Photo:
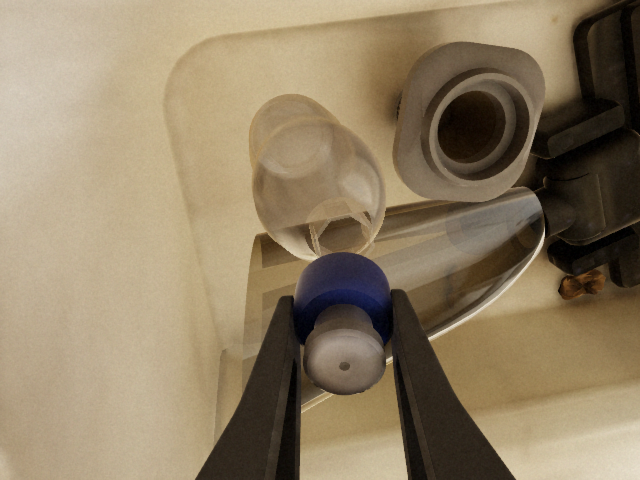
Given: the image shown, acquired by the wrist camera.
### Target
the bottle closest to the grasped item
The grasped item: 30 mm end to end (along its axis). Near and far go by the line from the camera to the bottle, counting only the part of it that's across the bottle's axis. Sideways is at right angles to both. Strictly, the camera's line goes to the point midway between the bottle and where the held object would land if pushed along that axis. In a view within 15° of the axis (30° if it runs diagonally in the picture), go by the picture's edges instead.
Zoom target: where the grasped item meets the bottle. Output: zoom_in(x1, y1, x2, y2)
zoom_in(240, 160, 470, 390)
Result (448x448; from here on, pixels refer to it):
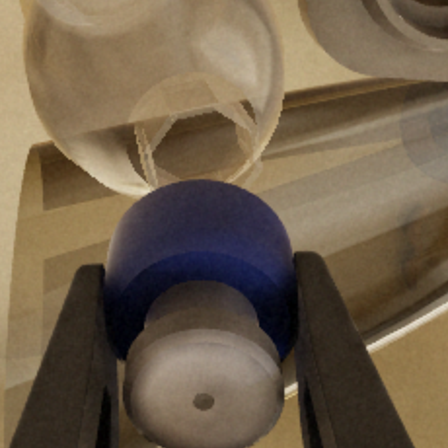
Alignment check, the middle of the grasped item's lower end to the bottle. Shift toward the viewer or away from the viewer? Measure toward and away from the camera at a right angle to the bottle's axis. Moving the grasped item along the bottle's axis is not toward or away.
toward
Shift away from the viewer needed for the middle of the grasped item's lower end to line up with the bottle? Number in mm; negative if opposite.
-1.5
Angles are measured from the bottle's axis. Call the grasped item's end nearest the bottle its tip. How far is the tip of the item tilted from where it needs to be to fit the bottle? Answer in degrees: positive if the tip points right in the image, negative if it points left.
+10°
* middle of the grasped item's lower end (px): [199, 262]
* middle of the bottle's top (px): [204, 160]
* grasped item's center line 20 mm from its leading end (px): [202, 347]
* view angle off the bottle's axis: 26°
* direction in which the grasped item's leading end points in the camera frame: [0.03, -0.41, 0.91]
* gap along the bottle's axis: 26.1 mm
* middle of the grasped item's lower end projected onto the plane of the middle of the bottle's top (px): [169, 185]
